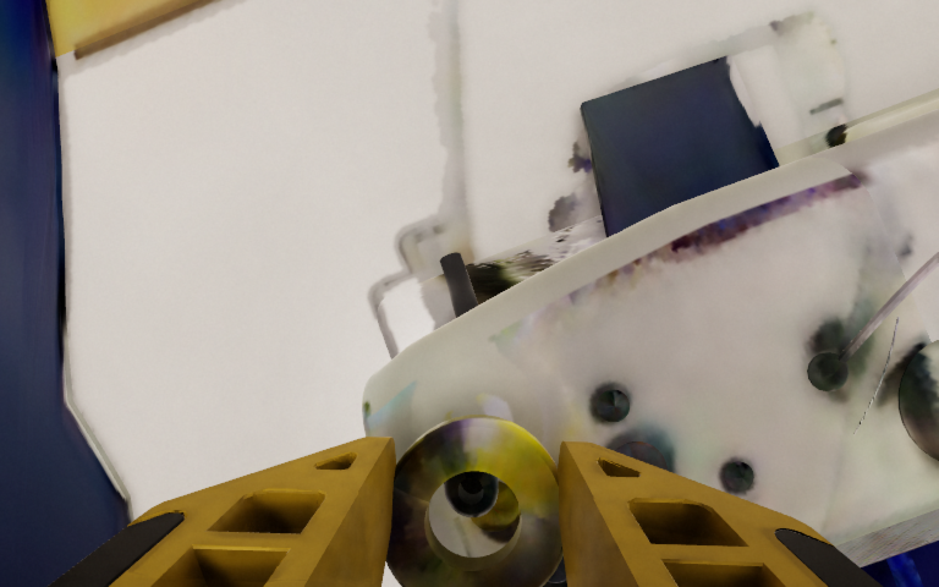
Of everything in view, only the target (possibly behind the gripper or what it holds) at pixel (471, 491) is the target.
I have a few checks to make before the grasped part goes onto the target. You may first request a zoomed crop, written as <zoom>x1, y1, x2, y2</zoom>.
<zoom>280, 277, 590, 587</zoom>
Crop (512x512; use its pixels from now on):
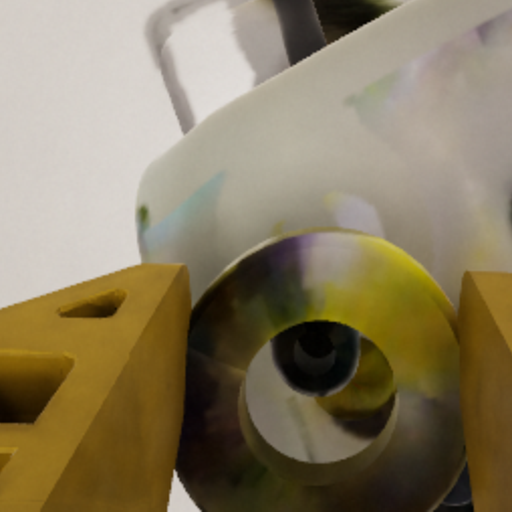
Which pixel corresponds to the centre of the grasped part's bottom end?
(317, 382)
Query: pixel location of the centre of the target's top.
(315, 353)
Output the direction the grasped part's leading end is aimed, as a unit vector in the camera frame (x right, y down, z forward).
[0.03, 0.04, 1.00]
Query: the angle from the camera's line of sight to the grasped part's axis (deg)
22
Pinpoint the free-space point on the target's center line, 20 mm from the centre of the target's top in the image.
(308, 427)
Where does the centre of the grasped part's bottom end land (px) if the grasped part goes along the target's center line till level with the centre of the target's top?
(318, 366)
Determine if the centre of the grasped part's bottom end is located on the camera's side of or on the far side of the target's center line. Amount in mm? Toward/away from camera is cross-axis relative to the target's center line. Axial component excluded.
1.6 mm to the far side
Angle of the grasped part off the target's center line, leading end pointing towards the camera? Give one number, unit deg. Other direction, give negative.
0
